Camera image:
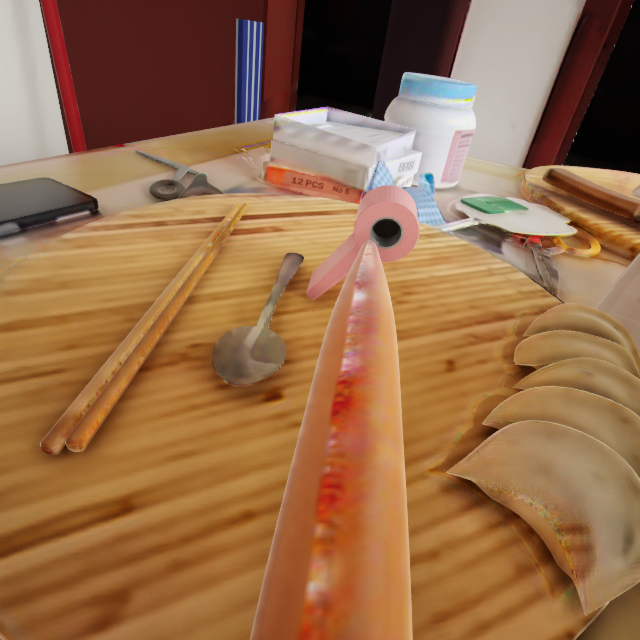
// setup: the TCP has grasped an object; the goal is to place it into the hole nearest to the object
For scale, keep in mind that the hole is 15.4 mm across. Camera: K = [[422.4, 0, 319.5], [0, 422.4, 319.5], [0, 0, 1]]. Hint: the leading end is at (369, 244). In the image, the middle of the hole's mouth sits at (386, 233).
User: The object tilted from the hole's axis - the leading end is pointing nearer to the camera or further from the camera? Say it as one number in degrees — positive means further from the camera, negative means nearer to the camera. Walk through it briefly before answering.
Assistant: If it were straight, the object would be seen about 23° from end-on
It's seen about 23° from end-on
Its back end leans 23 - 23 = 0°
Answer: 0
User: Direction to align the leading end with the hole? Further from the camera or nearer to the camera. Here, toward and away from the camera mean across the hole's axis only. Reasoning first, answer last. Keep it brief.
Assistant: Leading end at (369, 244), hole at (386, 233)
Gap along the axis ≈ 10.2 mm
Pushed straight in, it lands at (370, 236)
Its miss has a component of 4.5 px further from the camera
Scale that way ≈ 1.82 px/mm
Offset = 4.5 / 1.82 = 2.5 mm
Answer: Nearer
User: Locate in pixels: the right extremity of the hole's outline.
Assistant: (401, 233)
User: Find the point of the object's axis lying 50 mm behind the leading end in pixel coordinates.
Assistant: (364, 292)
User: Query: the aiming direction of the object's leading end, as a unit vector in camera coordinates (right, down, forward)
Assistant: [0.14, -0.54, 0.83]
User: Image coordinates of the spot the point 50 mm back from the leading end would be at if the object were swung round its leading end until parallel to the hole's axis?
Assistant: (364, 293)
